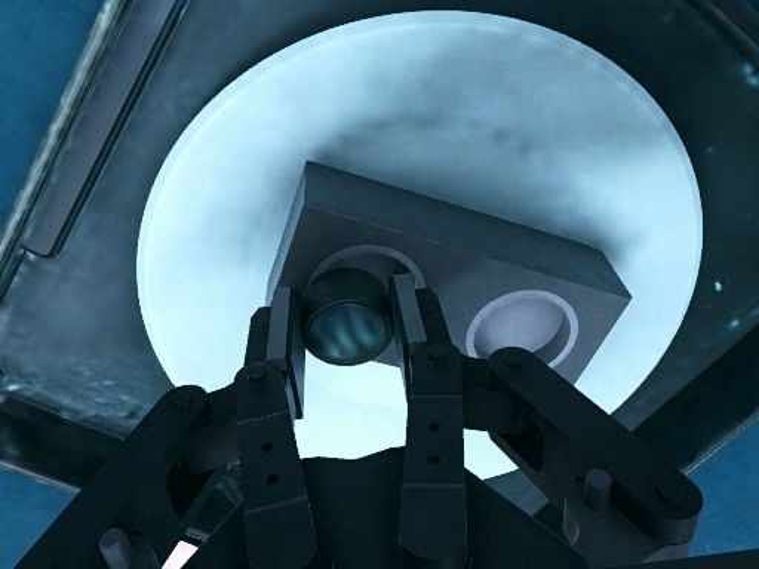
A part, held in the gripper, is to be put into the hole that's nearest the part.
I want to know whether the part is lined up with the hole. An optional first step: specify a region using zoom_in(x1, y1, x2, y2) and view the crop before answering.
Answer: zoom_in(210, 150, 500, 440)
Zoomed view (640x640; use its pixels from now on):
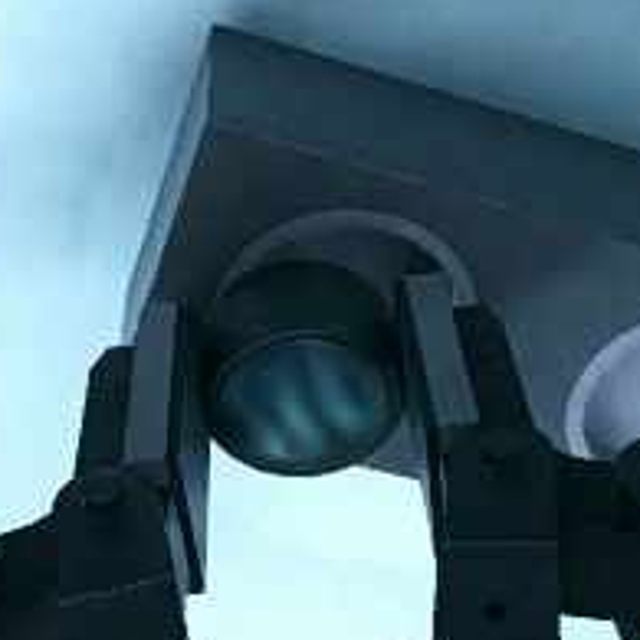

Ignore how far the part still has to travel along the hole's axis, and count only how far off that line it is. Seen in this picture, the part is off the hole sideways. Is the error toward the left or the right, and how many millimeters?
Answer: Toward the left, 7.0 mm

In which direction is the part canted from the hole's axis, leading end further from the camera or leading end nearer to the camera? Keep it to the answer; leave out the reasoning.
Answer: nearer

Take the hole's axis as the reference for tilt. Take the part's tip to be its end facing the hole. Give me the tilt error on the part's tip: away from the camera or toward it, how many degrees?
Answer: Toward the camera, 3°

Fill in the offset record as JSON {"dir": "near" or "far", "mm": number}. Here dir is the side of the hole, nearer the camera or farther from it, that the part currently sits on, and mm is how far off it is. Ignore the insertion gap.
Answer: {"dir": "near", "mm": 1.8}

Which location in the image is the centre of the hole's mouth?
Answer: x=345, y=323

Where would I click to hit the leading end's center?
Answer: x=299, y=337

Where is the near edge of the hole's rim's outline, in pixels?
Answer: x=340, y=225

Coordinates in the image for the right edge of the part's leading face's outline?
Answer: x=396, y=330

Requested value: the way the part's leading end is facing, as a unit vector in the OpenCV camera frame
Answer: [-0.09, -0.59, 0.80]

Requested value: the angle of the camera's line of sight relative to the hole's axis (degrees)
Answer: 35 deg

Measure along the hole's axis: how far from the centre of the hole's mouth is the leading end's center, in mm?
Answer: 5.4 mm

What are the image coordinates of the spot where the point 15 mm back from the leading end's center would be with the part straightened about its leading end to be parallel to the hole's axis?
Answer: x=301, y=399

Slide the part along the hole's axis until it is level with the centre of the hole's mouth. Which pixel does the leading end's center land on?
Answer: x=298, y=316
